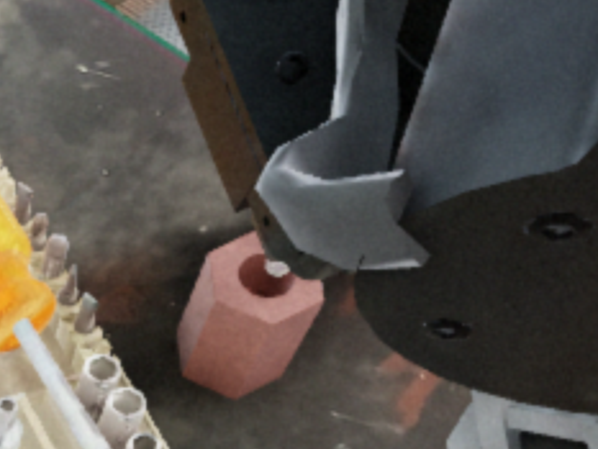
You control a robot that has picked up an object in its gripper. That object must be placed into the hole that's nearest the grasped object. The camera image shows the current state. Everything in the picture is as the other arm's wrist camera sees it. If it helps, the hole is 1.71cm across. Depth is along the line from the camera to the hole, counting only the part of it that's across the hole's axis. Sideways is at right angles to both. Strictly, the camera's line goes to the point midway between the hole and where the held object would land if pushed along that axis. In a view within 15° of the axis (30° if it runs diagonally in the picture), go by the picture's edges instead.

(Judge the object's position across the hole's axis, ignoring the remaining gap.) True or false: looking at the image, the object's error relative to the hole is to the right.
True
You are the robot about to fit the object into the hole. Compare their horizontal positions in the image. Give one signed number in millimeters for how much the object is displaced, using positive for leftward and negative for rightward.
-1.5 mm
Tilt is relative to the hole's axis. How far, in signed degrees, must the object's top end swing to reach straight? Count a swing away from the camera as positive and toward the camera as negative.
+14.7°
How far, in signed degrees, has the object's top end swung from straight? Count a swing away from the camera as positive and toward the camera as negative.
-14.7°
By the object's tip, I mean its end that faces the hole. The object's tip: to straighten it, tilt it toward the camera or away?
Toward, by 14.7°.
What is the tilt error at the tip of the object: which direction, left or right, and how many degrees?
Left, 8.5°
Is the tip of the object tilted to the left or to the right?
The tip is tilted to the left.
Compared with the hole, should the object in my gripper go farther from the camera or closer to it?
It should go farther from the camera.
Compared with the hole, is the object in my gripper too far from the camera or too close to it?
It's too close to the camera.
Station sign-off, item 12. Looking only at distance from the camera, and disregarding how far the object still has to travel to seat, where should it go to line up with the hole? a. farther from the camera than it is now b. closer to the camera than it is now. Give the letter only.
a
